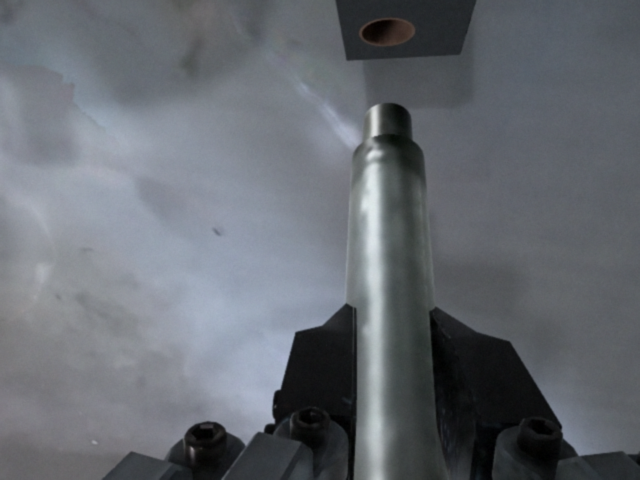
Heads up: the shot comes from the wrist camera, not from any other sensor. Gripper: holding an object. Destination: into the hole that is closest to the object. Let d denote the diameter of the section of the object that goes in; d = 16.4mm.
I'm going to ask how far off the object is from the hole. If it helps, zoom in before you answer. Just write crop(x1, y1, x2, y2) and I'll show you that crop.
crop(200, 0, 560, 360)
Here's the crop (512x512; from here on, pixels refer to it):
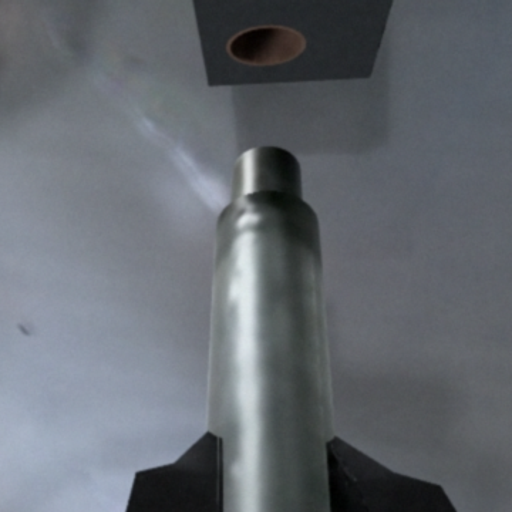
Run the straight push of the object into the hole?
Not yet. Tilt the object's tail end 31.4 degrees further from the camera, pivoting on its leading end. Shift the object 1.5 mm further from the camera. Then push it straight in.
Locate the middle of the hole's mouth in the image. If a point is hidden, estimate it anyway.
(265, 46)
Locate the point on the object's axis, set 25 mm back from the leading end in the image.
(267, 249)
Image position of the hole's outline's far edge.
(265, 63)
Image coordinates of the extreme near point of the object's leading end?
(265, 145)
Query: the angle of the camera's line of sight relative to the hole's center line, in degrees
62.1
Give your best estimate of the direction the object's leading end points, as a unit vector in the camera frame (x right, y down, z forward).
[0.07, -0.80, 0.60]
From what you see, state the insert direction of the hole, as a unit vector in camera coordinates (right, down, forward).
[0.01, -0.99, 0.10]
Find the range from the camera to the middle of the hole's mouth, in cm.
19.3 cm
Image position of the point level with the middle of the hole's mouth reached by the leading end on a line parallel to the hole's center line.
(265, 43)
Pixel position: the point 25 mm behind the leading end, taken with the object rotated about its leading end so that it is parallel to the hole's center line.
(266, 277)
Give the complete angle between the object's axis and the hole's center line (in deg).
31.4
